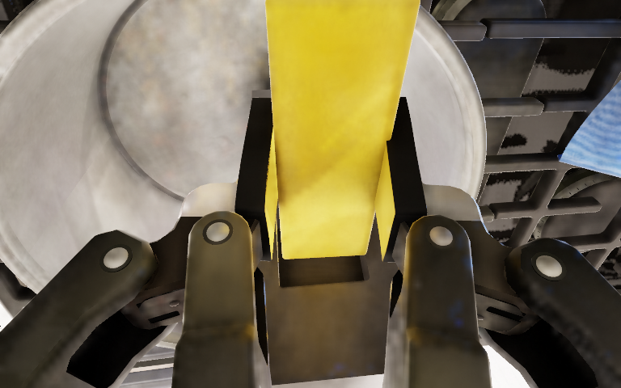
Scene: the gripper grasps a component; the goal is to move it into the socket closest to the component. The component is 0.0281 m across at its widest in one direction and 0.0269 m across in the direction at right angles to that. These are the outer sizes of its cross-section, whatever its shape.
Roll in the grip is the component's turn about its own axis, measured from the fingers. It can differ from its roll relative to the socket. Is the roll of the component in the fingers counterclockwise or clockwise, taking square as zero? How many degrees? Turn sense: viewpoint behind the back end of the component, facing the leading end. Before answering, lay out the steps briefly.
Across its leading end, its midline runs from (281, 228) to (360, 224)
Square in the fingers, that would run from (281, 224) to (361, 227)
So it's rolled about 6° counterclockwise
So: Counterclockwise, 6°

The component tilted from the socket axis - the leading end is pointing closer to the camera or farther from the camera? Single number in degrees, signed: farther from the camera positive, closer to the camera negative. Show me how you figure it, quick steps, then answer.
If it were straight, the component would be seen about 32° from end-on
It's seen about 38° from end-on
Its back end leans 38 - 32 = 6° farther from the camera, so its leading end points closer to the camera
So: -6

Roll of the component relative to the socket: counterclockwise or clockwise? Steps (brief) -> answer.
Across its leading end, its midline runs from (281, 228) to (360, 224)
Matched to the socket, that would run from (281, 228) to (360, 223)
So it's rolled about 2° clockwise
So: Clockwise

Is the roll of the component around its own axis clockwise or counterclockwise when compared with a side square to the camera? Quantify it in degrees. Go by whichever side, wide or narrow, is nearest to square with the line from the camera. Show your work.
Across its leading end, its midline runs from (281, 228) to (360, 224)
Square to the camera, that would run from (281, 223) to (361, 228)
So it's rolled about 8° counterclockwise
So: Counterclockwise, 8°

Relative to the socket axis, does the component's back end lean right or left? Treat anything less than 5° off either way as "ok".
ok

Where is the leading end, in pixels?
(321, 226)

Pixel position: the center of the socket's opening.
(320, 245)

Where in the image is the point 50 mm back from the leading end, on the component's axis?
(328, 108)

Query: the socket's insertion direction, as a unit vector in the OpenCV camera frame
[-0.02, 0.60, 0.80]

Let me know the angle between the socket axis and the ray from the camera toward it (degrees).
29°

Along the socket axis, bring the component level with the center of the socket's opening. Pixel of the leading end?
(320, 243)

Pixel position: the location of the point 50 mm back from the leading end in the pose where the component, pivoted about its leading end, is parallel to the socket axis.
(329, 120)
